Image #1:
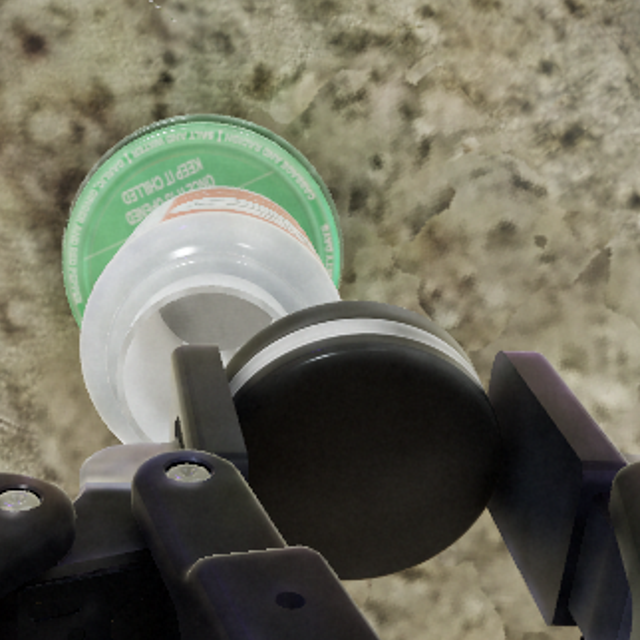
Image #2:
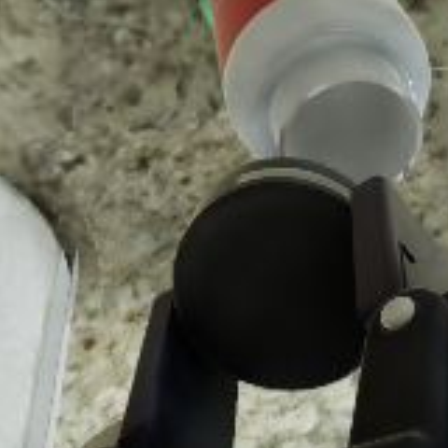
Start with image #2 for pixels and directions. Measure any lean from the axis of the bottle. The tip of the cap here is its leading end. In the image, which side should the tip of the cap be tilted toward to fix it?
Left

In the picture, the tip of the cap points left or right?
right

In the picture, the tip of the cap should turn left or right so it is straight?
left

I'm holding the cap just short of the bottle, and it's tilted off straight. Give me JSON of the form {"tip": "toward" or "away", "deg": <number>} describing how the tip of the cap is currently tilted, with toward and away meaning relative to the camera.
{"tip": "away", "deg": 16}

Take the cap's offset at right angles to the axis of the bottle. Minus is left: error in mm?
-18.9 mm

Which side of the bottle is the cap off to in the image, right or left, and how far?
Left, 18.9 mm

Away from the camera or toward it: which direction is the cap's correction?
Toward the camera.
